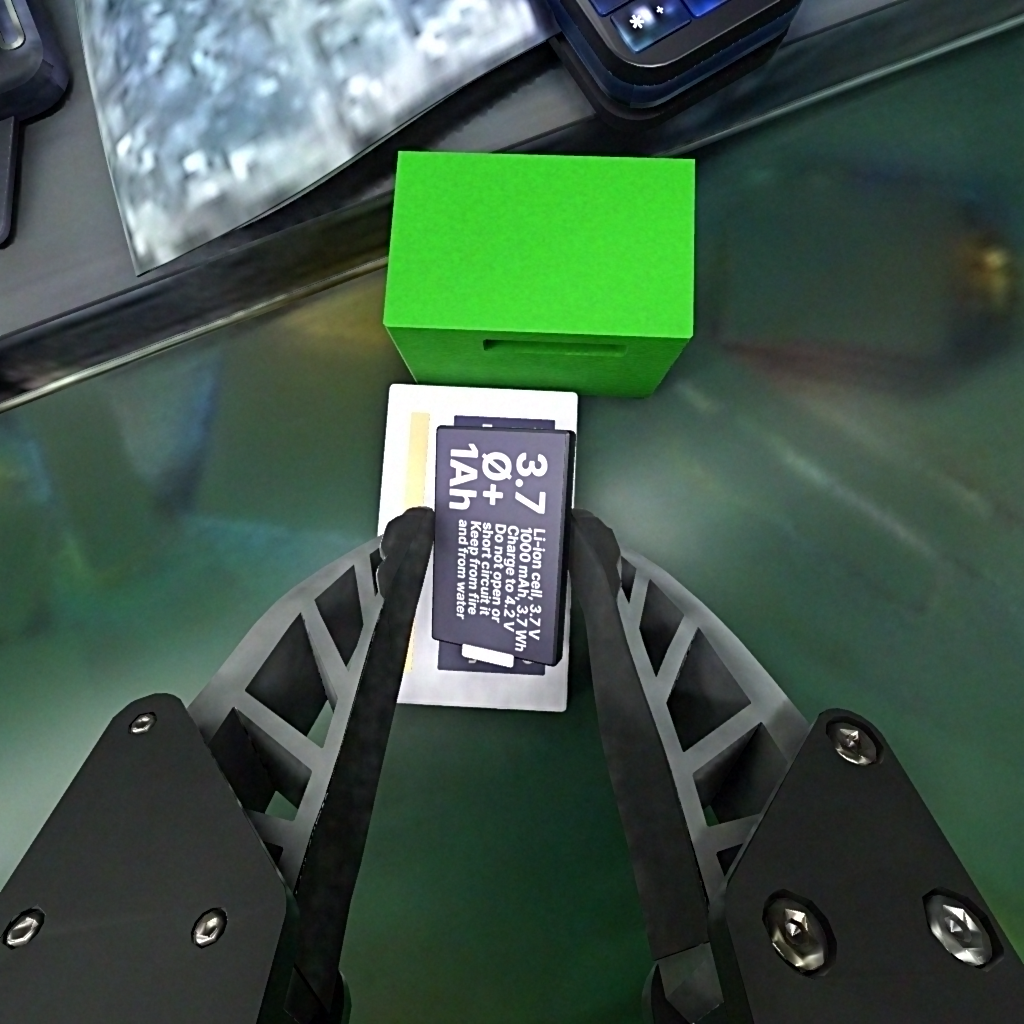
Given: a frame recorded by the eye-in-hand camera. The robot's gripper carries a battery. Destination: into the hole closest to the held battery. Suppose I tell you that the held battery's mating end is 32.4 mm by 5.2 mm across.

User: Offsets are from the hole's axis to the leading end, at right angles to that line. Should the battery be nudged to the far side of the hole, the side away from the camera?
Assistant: Yes
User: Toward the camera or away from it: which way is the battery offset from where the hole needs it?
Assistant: Toward
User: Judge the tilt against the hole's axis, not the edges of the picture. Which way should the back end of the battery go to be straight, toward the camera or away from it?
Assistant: Toward the camera, by 15°.
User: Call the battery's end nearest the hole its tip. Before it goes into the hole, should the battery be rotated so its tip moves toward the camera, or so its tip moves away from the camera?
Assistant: It should be rotated so its tip moves away from the camera.
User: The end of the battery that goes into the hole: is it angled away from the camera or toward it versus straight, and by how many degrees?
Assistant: Toward the camera, 15°
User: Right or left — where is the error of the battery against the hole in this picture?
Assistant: Left
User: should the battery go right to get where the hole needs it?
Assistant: yes
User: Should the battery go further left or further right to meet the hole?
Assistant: right
